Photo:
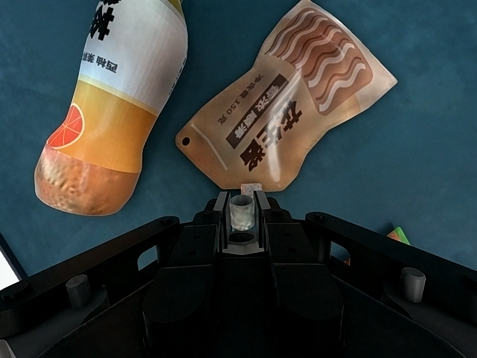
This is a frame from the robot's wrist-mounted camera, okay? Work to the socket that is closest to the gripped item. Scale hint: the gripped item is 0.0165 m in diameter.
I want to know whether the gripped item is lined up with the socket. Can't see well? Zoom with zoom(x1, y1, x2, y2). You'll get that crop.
zoom(200, 180, 300, 280)
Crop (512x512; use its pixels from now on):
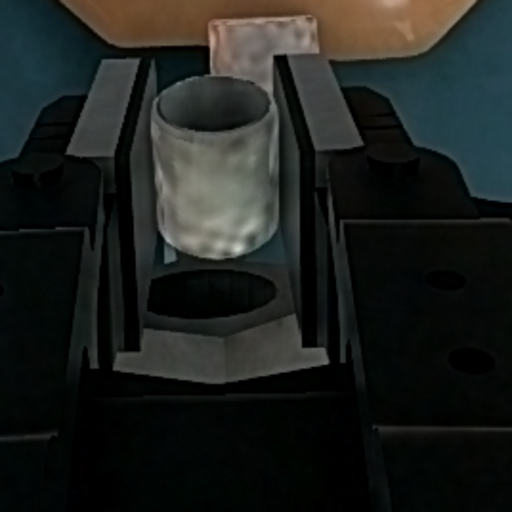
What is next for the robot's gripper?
Swing the gripped item's back end 22° farther from the camera, pivoting on its leading end. Shift the gripped item 2.1 mm left and 4.6 mm closer to the camera. Then push it straight in.
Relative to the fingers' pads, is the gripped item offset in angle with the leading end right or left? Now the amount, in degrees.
0°
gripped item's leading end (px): (218, 224)
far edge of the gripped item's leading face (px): (216, 188)
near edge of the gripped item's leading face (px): (220, 265)
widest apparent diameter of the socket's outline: 144 px
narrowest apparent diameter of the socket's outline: 49 px
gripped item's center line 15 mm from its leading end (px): (214, 130)
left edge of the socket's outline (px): (133, 295)
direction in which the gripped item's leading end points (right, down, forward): [0.04, 0.90, 0.43]
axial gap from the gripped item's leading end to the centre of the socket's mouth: 7.6 mm
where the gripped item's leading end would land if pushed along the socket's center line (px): (220, 280)
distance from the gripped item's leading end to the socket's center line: 5.1 mm
